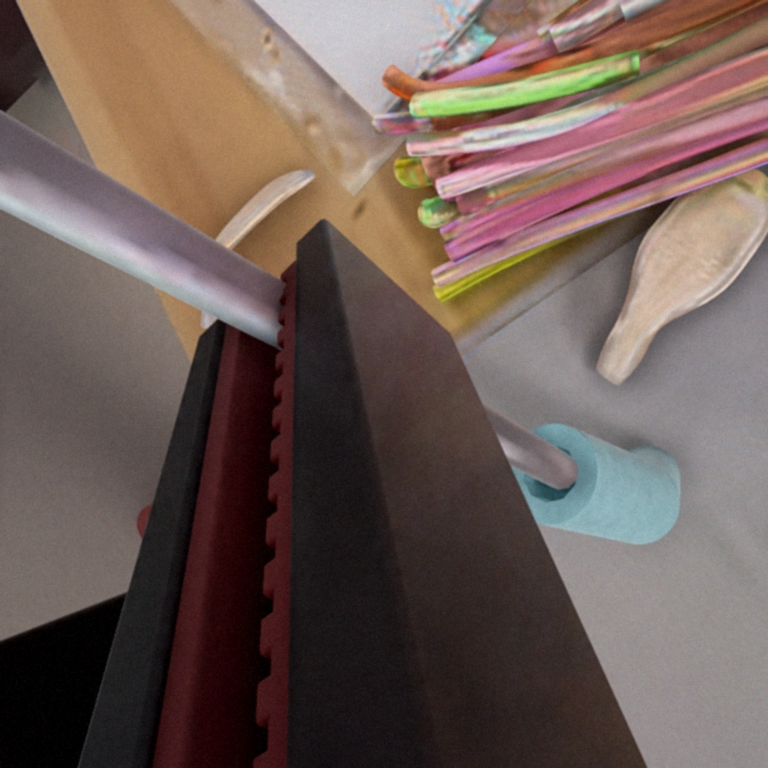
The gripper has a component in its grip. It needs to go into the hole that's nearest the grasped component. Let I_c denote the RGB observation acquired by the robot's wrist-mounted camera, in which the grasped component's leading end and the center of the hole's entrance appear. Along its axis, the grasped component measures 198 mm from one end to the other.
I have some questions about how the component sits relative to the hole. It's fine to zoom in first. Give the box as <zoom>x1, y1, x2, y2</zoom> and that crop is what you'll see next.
<zoom>470, 360, 710, 600</zoom>
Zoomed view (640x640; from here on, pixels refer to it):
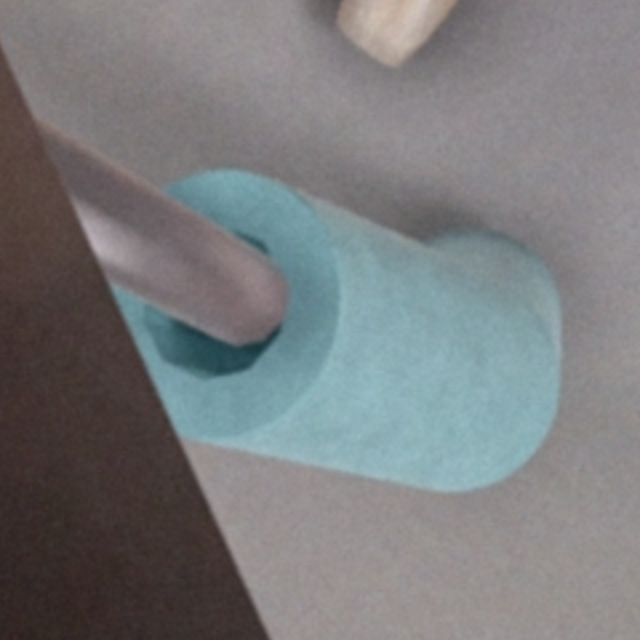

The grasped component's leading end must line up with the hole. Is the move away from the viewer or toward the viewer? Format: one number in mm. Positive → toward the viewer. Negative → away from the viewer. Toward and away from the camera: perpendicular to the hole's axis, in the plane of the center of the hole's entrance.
-4.0

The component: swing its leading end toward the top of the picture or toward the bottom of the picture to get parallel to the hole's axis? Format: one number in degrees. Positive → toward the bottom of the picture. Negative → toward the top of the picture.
-5.0

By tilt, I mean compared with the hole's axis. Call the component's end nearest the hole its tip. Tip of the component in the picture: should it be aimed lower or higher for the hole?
higher

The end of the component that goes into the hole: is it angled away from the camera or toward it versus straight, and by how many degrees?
Away from the camera, 1.6°
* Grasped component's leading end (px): [243, 298]
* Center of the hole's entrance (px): [212, 301]
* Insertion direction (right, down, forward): [0.66, 0.25, 0.71]
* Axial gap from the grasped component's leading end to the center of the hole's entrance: 3.0 mm
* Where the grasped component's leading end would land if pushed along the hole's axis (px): [263, 304]
